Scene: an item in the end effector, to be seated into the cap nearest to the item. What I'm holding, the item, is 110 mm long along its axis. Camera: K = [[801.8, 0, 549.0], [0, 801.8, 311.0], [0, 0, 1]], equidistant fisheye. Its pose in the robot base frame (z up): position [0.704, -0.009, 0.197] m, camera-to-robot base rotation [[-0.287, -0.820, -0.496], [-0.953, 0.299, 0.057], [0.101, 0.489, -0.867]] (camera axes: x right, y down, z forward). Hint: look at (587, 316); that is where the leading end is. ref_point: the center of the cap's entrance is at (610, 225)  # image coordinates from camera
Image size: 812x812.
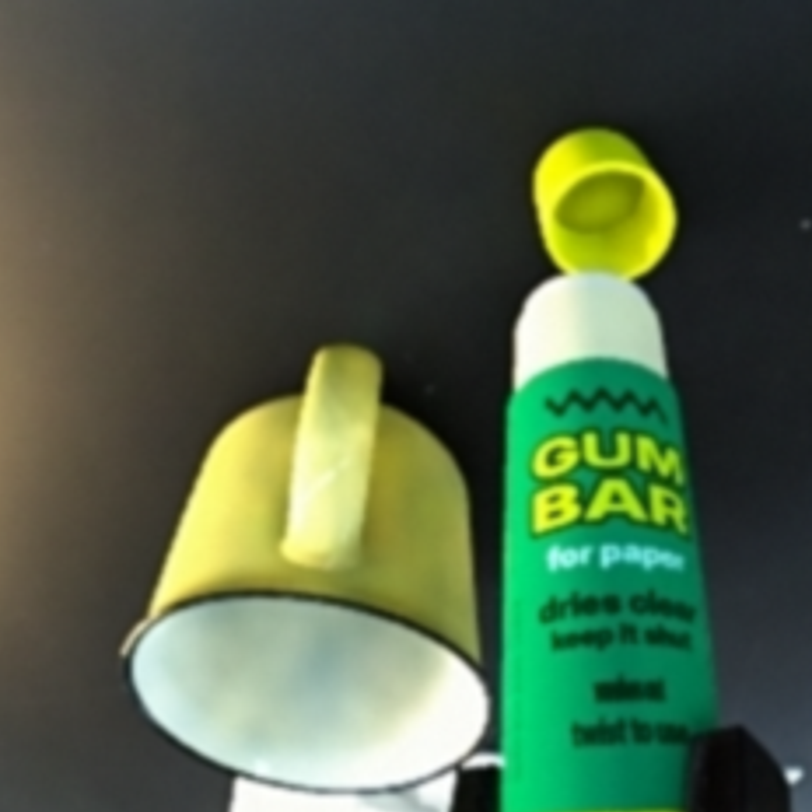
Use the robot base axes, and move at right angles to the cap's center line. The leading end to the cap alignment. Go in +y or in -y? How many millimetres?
-y, 11.0 mm

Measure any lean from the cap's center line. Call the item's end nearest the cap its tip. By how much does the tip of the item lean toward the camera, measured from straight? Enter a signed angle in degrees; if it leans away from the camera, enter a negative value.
14°

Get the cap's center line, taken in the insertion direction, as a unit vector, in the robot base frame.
[0.00, 0.00, -1.00]

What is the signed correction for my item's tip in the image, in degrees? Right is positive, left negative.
-10°

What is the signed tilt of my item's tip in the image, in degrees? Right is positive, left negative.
10°

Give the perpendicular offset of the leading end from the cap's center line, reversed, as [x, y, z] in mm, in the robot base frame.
[0.6, -11.0, 0.0]

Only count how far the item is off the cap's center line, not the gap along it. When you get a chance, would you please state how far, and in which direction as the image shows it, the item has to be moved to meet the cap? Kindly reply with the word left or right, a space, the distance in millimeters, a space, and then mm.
right 11.0 mm

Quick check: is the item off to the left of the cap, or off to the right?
It's off to the left.

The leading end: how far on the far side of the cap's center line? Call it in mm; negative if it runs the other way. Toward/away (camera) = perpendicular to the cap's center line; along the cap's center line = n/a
0.2
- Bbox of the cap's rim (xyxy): [550, 168, 668, 278]
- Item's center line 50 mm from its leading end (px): (601, 547)
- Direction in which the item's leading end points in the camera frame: [-0.01, -0.71, 0.70]
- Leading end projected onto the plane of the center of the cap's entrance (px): (565, 241)
